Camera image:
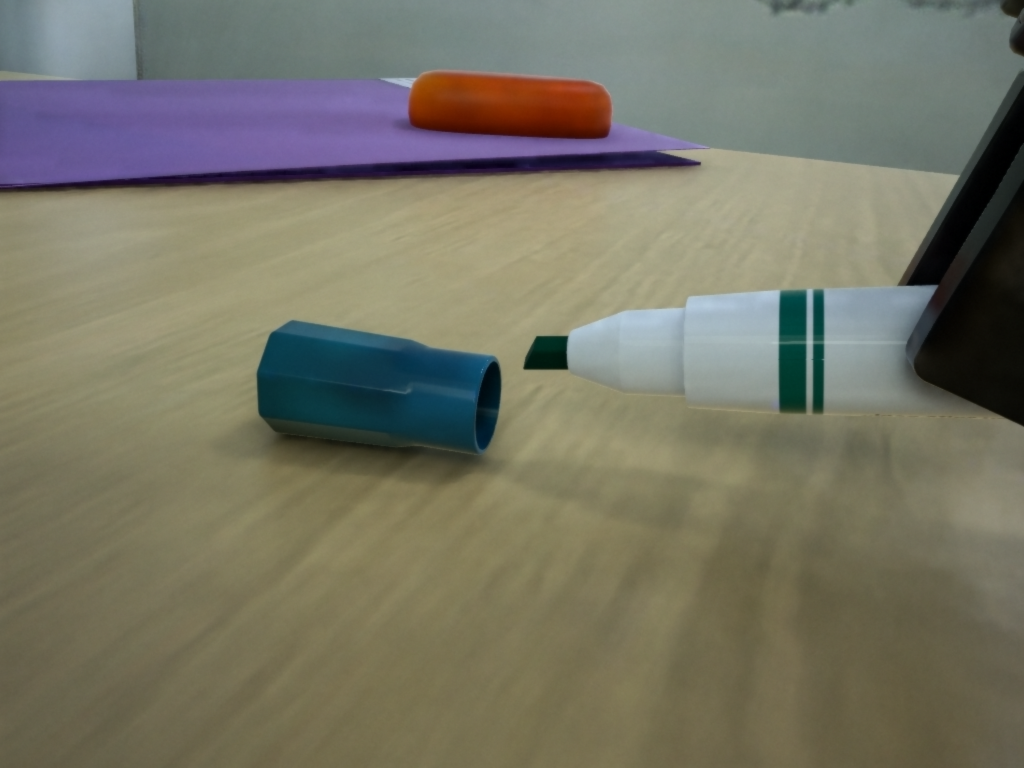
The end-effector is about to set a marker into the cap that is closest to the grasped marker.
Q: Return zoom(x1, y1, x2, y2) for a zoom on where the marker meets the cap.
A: zoom(430, 190, 710, 470)
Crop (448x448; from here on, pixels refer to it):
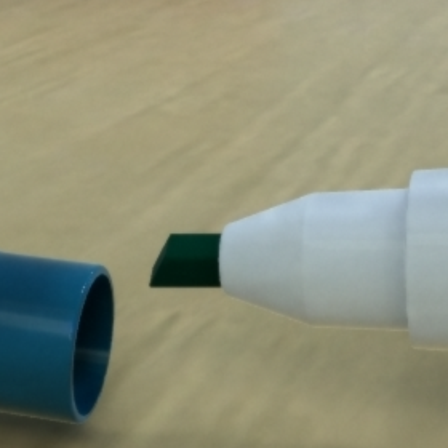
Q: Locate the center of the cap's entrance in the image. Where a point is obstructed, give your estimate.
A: [93, 344]
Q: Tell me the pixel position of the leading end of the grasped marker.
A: [147, 267]
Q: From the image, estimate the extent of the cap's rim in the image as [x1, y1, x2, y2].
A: [72, 274, 113, 415]
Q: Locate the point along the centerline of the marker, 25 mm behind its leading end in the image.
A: [421, 266]
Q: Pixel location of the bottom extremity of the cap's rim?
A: [83, 415]
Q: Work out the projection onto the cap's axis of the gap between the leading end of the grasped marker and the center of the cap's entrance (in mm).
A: 3 mm
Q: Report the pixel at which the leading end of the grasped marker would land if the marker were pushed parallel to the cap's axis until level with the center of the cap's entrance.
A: [113, 262]
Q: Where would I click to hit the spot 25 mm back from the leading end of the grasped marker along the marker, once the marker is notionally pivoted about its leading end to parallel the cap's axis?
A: [419, 302]
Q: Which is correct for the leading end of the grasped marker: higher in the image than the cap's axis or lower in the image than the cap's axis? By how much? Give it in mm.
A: Higher, 8 mm
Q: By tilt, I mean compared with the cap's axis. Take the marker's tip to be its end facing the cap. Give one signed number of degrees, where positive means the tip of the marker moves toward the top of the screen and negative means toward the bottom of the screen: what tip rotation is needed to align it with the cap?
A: 7
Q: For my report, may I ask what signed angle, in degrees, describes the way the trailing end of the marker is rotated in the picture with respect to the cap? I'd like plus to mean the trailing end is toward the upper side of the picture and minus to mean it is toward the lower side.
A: +7°
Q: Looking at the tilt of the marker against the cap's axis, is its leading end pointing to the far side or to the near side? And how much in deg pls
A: Far side, 2 degrees
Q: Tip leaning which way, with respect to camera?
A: Away from the camera.
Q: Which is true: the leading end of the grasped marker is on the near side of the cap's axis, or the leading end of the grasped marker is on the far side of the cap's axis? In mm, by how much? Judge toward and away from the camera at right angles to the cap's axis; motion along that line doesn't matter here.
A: Far side, 3 mm
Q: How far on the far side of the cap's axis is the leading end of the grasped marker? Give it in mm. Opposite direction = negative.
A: 3
